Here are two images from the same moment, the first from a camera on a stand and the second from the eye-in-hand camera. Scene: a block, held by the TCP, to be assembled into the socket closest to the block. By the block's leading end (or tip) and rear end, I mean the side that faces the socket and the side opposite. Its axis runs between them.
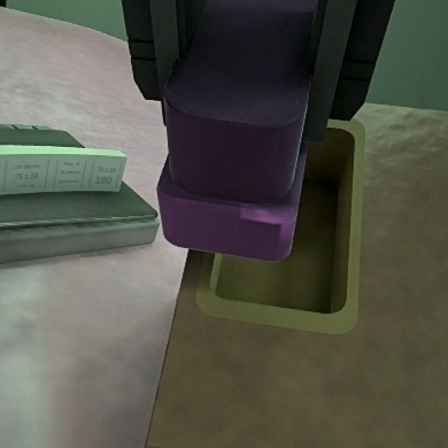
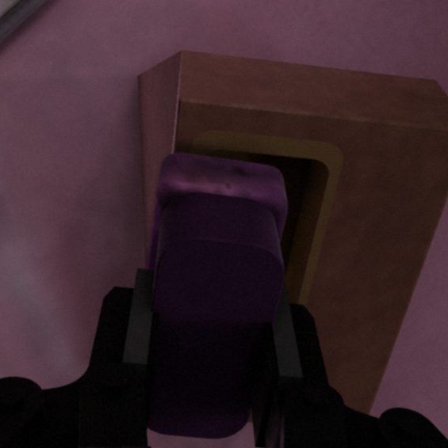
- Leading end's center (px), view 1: (244, 168)
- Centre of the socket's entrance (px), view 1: (287, 206)
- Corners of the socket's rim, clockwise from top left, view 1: (241, 117), (355, 130), (345, 316), (206, 296)
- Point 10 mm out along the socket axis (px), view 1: (292, 182)
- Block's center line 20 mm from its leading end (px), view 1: (249, 107)
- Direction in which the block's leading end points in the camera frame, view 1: [0.01, 0.52, 0.85]
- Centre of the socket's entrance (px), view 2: (250, 252)
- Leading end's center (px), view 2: (206, 256)
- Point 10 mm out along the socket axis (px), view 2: (252, 272)
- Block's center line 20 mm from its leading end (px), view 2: (207, 298)
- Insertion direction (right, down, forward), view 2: [-0.04, -0.57, 0.82]
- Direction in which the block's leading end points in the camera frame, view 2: [-0.05, -0.52, 0.85]
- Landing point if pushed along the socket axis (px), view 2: (206, 238)
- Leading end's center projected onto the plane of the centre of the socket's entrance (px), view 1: (242, 190)

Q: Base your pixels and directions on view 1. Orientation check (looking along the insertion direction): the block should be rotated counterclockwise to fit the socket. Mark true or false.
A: True

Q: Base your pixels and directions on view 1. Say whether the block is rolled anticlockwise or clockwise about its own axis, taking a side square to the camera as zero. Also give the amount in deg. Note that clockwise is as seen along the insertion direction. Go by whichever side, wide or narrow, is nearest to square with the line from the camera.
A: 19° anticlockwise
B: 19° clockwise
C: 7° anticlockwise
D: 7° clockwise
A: D

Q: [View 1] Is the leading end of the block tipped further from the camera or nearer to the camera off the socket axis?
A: Nearer

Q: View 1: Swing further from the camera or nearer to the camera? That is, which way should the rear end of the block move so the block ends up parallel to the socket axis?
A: Nearer

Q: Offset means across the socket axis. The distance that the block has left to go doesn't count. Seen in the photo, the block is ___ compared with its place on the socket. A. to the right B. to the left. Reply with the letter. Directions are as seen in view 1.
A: B

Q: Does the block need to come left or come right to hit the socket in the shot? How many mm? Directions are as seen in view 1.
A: Right, 14 mm

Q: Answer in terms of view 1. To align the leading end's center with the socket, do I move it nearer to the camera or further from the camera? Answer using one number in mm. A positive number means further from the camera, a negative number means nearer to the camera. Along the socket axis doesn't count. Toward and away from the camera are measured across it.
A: -4

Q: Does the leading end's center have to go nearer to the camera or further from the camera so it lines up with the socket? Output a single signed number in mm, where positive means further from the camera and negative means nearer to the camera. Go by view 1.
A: -4

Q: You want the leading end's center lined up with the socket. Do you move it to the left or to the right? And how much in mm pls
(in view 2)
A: 13 mm right
